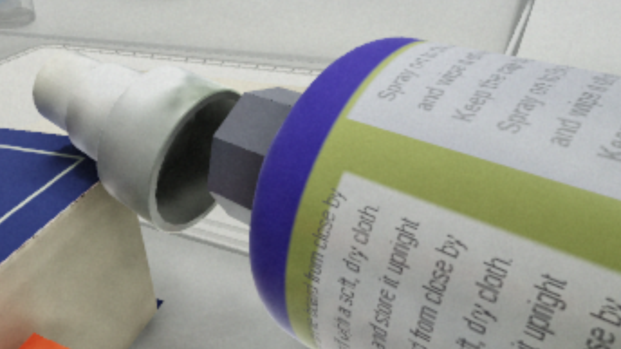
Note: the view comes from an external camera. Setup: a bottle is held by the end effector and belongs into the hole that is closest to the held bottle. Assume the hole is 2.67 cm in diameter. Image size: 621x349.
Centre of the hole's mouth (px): x=203, y=163
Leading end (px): x=253, y=151
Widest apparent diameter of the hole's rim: 140 px
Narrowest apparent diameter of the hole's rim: 69 px
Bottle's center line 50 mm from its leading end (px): x=553, y=267
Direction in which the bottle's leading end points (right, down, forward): [-0.68, -0.31, 0.67]
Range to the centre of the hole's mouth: 11.3 cm
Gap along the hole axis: 8 mm
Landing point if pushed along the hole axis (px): x=219, y=134

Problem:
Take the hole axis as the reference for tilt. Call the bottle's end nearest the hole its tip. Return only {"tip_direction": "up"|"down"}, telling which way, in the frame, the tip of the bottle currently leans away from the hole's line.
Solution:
{"tip_direction": "down"}

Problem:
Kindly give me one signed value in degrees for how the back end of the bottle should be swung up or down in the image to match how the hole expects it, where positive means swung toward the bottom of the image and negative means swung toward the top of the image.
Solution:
+5°

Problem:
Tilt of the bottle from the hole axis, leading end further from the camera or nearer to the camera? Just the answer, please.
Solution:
Further

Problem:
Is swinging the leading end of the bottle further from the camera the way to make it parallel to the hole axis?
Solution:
No

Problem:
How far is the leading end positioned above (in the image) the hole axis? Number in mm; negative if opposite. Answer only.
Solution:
6

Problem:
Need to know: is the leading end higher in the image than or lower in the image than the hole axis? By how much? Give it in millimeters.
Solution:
Higher, 6 mm
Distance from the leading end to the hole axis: 6 mm
